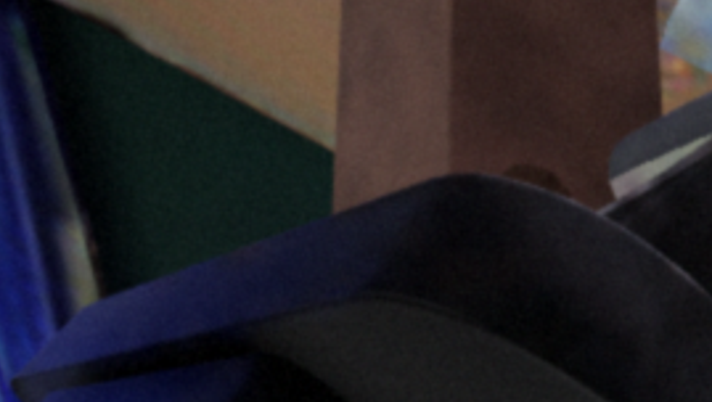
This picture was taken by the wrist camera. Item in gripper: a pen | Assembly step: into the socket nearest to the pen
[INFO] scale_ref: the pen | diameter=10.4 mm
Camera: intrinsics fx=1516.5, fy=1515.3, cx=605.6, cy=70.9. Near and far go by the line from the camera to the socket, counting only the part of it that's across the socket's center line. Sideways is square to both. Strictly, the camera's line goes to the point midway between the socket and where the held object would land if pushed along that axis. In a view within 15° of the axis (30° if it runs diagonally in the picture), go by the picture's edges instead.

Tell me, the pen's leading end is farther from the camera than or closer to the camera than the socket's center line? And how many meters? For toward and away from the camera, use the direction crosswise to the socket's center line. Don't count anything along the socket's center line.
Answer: 0.0004 m farther
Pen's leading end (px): (639, 181)
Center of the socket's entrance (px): (534, 213)
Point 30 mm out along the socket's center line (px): (698, 120)
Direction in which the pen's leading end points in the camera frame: [-0.58, 0.31, 0.75]
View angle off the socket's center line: 37°
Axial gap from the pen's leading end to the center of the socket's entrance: 0.0176 m
